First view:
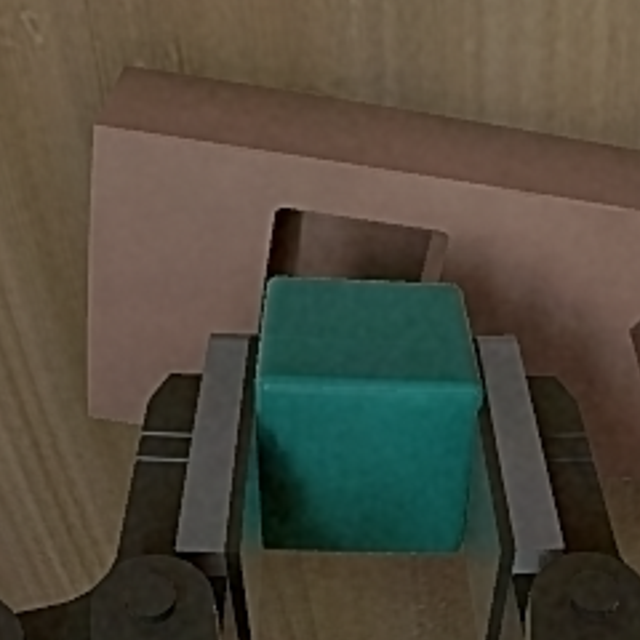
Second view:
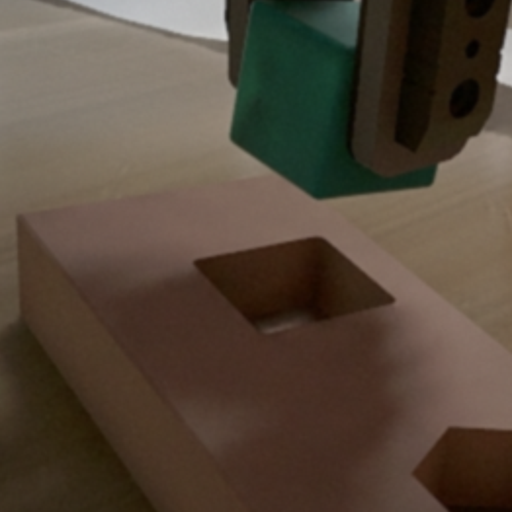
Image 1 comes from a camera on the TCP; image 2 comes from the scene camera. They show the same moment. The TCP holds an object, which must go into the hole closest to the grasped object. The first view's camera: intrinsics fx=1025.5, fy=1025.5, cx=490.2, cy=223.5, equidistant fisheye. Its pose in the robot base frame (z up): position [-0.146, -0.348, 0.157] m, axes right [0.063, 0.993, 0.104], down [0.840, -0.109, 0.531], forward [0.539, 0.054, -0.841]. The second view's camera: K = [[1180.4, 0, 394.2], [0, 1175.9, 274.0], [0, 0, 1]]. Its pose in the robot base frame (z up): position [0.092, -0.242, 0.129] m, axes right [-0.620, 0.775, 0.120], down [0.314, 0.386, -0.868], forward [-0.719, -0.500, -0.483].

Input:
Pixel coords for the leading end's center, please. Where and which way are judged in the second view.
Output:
(330, 165)
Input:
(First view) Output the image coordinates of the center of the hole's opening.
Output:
(349, 292)
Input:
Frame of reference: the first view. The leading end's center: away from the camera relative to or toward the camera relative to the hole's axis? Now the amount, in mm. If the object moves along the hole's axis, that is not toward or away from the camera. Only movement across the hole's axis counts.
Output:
toward, 4.6 mm
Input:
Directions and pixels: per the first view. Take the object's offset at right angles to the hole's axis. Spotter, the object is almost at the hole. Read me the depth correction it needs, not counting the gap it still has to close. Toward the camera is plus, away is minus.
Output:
-4.6 mm
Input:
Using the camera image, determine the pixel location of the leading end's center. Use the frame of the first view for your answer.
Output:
(359, 360)
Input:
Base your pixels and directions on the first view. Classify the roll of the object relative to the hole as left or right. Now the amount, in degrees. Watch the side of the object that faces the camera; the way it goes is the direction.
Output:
left, 6.2 degrees
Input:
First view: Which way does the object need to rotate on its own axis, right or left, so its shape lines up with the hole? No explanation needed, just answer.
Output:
right
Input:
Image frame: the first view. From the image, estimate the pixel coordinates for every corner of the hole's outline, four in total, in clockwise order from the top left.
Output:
(275, 206), (451, 232), (415, 368), (255, 347)
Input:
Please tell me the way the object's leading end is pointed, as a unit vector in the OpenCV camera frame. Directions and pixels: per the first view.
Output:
[-0.13, -0.43, 0.89]
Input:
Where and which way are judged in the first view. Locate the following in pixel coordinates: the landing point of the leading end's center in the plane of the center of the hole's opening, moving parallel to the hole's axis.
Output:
(359, 268)
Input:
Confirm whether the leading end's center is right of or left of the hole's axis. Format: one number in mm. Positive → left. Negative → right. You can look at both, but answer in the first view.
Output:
-1.7
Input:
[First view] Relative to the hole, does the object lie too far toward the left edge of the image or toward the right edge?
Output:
It lies too far toward the right edge.
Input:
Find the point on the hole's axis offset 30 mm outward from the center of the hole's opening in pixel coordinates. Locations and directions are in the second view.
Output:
(307, 128)
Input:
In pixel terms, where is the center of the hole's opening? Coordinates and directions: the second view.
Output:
(293, 281)
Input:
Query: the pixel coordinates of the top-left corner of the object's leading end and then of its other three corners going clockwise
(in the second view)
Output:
(224, 141), (343, 133), (435, 189), (315, 203)
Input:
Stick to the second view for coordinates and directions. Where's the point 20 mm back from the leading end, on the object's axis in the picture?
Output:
(353, 55)
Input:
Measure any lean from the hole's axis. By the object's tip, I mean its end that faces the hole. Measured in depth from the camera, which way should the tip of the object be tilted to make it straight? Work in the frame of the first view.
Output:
Toward the camera
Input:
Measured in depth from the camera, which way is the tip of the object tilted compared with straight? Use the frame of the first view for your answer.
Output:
Away from the camera
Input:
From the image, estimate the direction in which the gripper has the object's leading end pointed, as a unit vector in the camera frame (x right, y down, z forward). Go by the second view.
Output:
[-0.21, 0.88, 0.42]
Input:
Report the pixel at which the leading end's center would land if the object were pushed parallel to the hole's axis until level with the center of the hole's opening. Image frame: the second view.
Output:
(318, 278)
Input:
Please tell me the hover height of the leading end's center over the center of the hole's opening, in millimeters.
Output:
22.7 mm
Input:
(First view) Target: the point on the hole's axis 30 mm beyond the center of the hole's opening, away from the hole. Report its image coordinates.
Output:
(348, 420)
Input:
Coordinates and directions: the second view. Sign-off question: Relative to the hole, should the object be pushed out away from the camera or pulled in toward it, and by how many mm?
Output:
In toward the camera, 1.9 mm
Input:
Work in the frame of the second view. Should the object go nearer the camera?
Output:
Yes
